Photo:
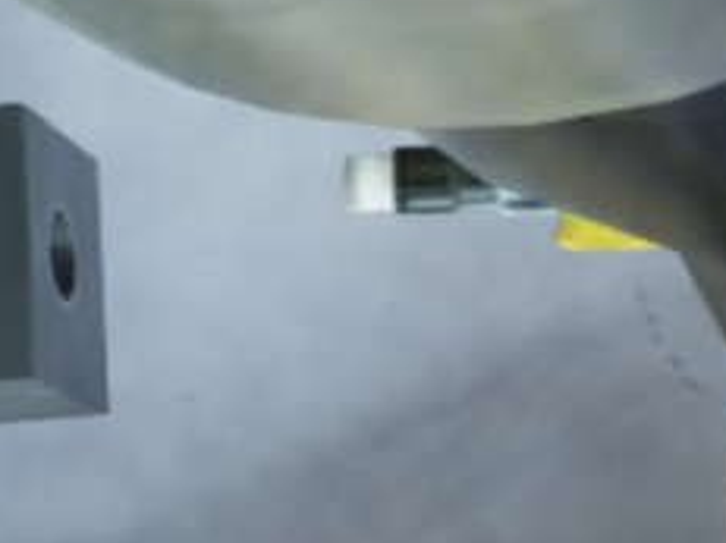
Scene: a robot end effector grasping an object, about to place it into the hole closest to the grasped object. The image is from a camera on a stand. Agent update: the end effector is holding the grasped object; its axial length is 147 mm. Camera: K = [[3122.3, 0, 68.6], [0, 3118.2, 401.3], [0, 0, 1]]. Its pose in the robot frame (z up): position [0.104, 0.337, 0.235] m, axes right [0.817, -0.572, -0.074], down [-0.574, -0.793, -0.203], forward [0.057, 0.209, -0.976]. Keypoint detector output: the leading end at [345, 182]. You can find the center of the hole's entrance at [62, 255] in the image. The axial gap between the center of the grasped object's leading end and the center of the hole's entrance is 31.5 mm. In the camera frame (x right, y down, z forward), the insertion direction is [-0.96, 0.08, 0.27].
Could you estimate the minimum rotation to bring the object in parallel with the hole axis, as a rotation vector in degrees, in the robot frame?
[-4, -4, 3]
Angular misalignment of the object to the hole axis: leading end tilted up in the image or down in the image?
up
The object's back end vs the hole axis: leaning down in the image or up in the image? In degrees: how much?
4° down
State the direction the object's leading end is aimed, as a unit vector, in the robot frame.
[-0.80, 0.59, -0.11]
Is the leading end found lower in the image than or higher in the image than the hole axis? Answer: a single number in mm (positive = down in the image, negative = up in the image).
-5
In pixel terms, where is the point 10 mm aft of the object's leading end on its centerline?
[440, 179]
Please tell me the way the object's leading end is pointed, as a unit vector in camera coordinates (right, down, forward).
[-0.98, 0.02, 0.18]
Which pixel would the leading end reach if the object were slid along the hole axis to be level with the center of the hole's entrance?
[62, 211]
